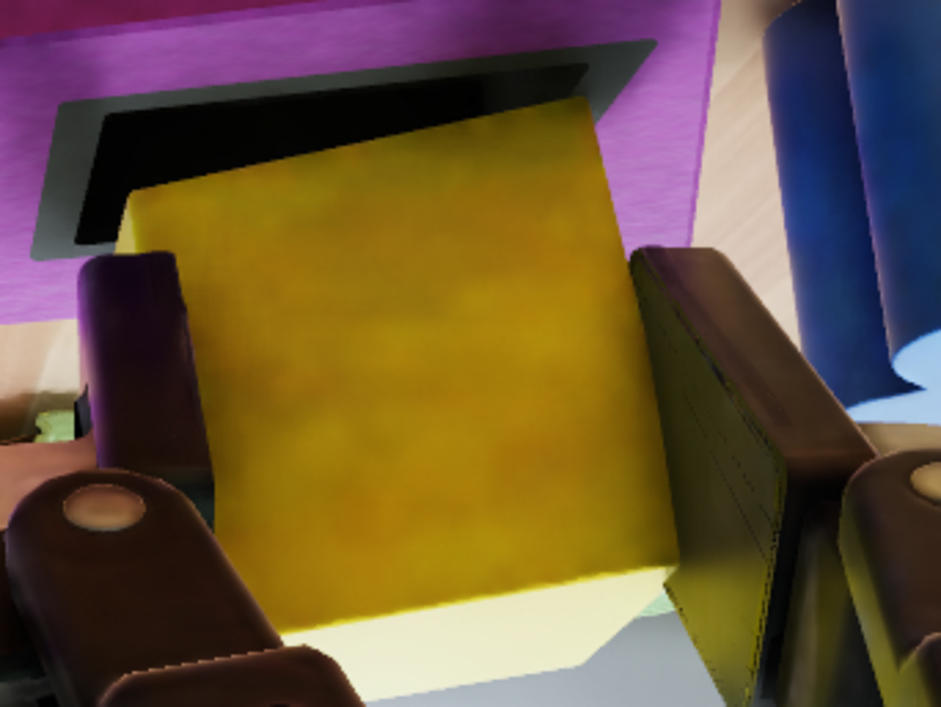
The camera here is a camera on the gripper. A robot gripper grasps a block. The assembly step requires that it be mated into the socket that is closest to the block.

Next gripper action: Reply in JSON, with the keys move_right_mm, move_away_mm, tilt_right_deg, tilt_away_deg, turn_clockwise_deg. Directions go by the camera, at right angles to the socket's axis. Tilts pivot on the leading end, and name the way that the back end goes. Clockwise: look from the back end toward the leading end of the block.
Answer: {"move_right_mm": -0.9, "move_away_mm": -3.6, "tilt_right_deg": -7, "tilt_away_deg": 4, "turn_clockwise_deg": 0}
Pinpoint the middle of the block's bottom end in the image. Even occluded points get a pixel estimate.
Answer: [320, 222]
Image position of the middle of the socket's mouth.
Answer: [307, 163]
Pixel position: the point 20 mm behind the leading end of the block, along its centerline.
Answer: [358, 427]
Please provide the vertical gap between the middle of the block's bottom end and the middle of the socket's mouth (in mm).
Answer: 4 mm
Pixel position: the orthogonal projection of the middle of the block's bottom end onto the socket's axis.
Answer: [309, 207]
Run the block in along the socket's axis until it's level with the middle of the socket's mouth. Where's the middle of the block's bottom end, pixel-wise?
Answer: [318, 178]
